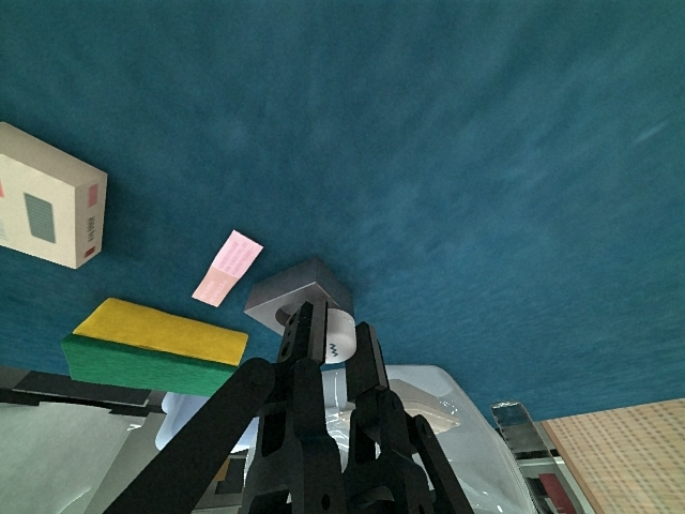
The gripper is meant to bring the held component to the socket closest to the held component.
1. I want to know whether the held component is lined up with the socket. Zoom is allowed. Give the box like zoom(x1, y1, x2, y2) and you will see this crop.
zoom(270, 230, 430, 390)
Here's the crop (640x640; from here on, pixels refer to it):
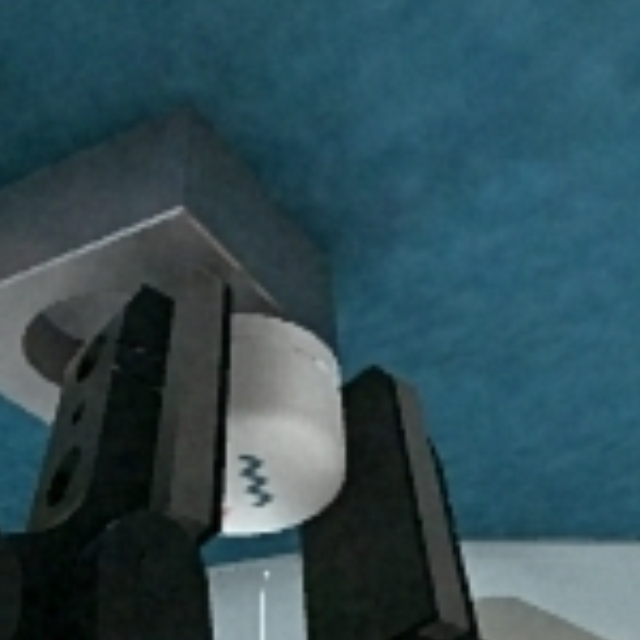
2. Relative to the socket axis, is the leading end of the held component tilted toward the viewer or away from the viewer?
away
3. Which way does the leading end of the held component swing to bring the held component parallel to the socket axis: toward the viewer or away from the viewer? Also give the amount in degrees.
toward, 7.0°
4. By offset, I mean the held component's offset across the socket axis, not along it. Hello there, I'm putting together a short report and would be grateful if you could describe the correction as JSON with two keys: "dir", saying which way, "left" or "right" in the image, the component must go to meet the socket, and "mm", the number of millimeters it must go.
{"dir": "left", "mm": 18.5}
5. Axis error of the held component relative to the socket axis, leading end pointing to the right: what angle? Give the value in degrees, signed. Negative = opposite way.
+2.2
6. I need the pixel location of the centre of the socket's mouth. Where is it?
(125, 351)
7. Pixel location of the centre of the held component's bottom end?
(241, 381)
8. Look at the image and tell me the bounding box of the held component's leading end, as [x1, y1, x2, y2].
[143, 313, 339, 439]
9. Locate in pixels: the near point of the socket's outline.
(124, 291)
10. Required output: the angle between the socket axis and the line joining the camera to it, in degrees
58.6°
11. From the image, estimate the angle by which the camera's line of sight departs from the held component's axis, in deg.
53.1°
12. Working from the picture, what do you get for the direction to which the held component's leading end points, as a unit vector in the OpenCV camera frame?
[-0.01, -0.56, 0.83]
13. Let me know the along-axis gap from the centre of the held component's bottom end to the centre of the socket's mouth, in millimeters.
5.6 mm
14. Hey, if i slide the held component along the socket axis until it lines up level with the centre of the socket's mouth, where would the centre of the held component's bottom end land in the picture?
(242, 349)
